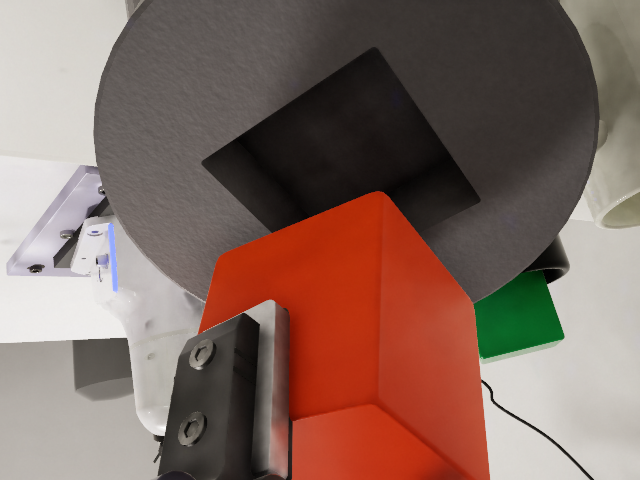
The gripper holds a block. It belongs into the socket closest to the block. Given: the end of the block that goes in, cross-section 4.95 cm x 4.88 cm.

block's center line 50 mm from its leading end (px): (335, 472)
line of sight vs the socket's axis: 36 degrees
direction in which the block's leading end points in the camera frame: [0.08, -0.76, 0.65]
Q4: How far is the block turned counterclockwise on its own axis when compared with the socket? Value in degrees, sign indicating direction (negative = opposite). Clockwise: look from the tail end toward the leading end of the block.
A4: -2
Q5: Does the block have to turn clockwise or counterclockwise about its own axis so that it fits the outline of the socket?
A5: counterclockwise
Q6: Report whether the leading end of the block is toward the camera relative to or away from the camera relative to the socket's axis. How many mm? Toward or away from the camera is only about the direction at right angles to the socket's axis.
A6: away, 21.9 mm
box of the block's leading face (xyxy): [216, 185, 475, 345]
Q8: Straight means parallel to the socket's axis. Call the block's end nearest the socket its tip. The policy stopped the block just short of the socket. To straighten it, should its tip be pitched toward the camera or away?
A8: Its tip should be pitched away from the camera.
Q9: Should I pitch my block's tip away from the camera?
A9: Yes.
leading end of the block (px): (348, 279)
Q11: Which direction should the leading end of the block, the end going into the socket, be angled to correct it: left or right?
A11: left
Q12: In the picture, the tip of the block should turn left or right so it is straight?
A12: left
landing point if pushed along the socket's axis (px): (346, 246)
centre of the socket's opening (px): (344, 182)
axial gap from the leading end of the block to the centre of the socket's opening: 12.6 mm
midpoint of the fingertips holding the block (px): (312, 363)
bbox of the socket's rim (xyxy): [199, 45, 482, 281]
